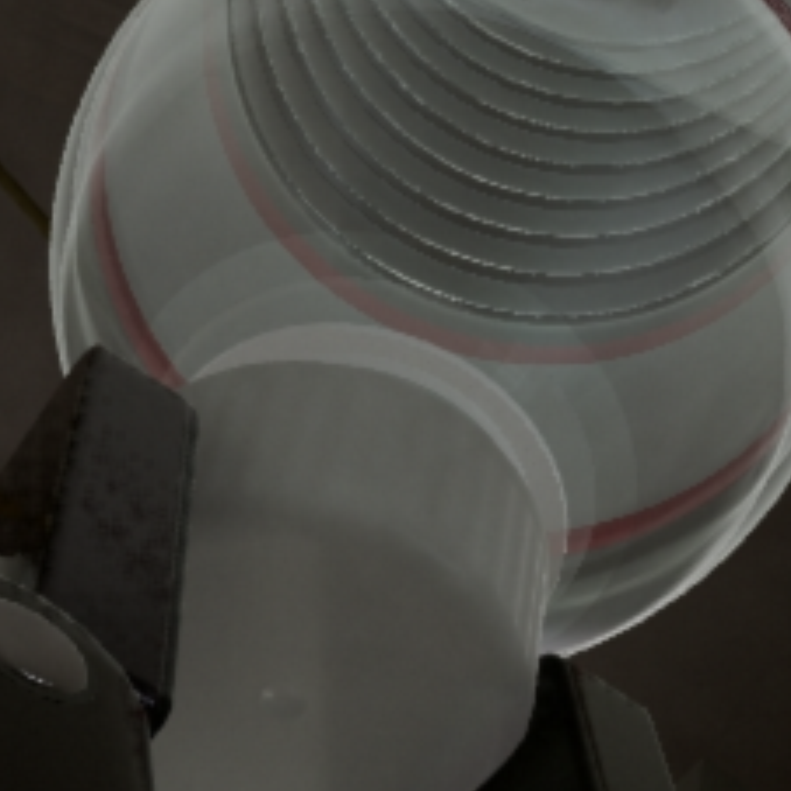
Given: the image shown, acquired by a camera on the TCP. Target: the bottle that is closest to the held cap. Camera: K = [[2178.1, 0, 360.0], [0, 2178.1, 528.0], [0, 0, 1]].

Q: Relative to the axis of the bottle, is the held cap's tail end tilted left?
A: no

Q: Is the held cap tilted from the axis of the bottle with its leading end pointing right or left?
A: left

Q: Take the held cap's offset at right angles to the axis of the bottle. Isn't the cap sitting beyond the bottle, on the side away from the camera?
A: No

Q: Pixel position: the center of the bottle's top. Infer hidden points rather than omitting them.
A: x=353, y=520

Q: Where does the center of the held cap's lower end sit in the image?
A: x=315, y=560

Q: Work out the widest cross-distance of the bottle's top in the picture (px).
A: 429

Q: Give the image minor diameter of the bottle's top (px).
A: 345

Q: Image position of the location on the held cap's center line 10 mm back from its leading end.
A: x=290, y=668

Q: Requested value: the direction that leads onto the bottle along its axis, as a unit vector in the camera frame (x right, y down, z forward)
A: [0.21, -0.55, 0.81]

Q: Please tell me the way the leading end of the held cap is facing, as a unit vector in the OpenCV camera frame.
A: [0.12, -0.58, 0.80]

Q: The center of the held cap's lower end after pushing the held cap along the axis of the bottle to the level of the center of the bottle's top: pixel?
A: x=373, y=416
